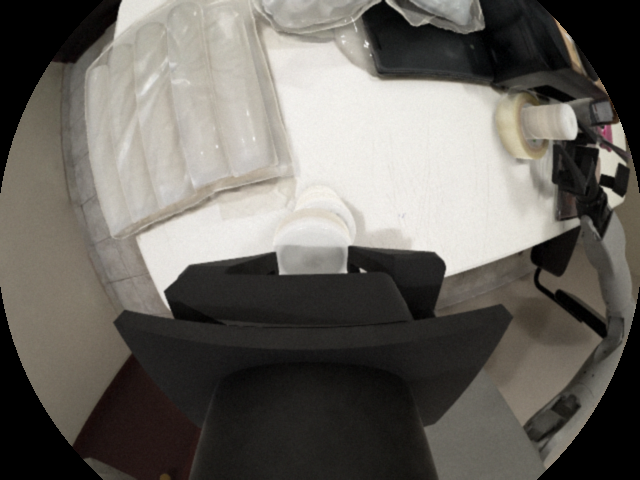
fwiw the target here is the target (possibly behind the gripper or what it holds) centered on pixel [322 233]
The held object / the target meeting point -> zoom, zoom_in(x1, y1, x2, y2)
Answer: zoom_in(210, 140, 380, 310)
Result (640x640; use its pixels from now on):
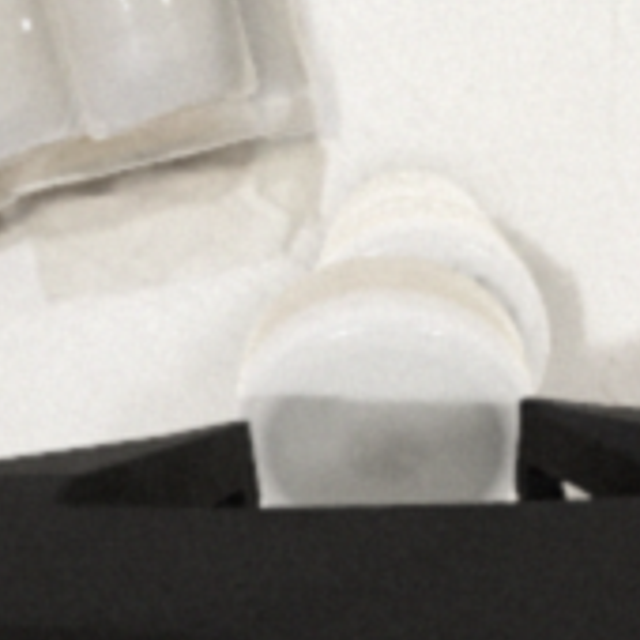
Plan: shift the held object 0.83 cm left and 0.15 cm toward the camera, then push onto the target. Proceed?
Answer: Not yet. That move goes the wrong way. Swing the held object's tail end 15° toward the camera, pivoting on its leading end. Move the held object 0.83 cm right and 0.15 cm toward the camera. Then guide it straight on.
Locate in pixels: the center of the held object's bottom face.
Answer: [384, 383]
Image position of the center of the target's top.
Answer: [424, 351]
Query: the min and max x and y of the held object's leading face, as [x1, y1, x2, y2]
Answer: [243, 254, 525, 489]
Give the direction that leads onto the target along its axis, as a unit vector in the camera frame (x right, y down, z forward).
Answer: [-0.04, -0.32, 0.95]
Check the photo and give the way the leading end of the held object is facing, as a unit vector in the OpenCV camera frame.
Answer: [-0.03, -0.56, 0.83]
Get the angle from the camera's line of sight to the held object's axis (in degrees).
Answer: 34°
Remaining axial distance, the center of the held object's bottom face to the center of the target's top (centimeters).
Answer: Unclear at this size: probably 0.00 to 1.70 cm. A closer look would settle it.
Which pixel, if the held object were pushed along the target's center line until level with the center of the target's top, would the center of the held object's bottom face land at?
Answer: [384, 362]
